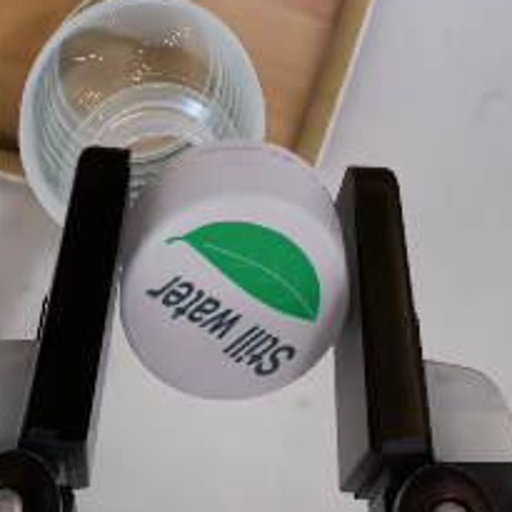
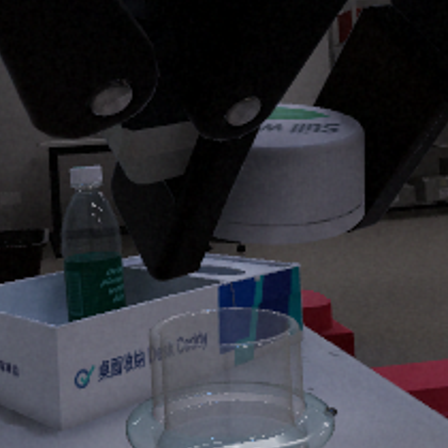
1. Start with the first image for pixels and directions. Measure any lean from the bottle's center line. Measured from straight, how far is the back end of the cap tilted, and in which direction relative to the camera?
11.4°, away from the camera
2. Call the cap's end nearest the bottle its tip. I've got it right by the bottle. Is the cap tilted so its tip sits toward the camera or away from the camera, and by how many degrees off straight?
Tip toward the camera, 11.4°
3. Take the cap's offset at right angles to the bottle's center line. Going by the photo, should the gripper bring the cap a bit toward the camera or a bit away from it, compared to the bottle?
A bit toward the camera, 4 mm.
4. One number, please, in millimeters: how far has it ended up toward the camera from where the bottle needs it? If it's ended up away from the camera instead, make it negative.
-4 mm
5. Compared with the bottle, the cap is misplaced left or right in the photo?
Right
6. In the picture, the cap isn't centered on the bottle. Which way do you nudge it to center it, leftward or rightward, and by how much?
Leftward, 10 mm
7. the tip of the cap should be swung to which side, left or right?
left
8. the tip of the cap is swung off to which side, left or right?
right
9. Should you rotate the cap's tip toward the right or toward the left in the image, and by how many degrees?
Toward the left, 9.8°
